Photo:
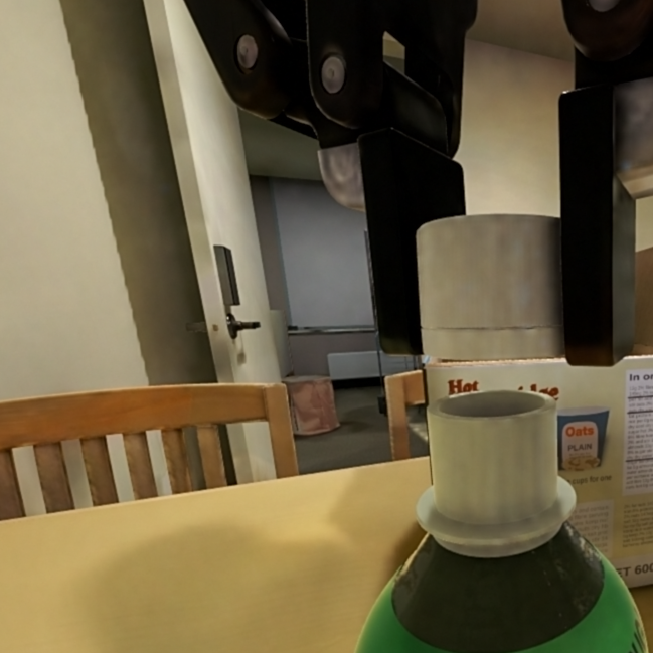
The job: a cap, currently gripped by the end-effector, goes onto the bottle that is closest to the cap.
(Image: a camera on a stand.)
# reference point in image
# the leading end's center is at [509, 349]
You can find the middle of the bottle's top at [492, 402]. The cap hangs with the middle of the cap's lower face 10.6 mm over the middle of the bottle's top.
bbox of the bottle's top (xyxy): [426, 389, 557, 419]
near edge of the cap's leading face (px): [512, 360]
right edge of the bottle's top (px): [556, 399]
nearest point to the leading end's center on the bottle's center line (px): [490, 348]
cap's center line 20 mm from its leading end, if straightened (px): [505, 235]
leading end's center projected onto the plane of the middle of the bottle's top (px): [511, 404]
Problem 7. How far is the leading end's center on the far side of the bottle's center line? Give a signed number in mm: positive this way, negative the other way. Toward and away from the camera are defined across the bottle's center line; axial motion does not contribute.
-2.8
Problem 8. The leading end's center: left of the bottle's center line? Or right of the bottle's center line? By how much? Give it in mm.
right, 3.6 mm
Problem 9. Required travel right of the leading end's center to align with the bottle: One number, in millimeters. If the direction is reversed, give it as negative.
-3.6
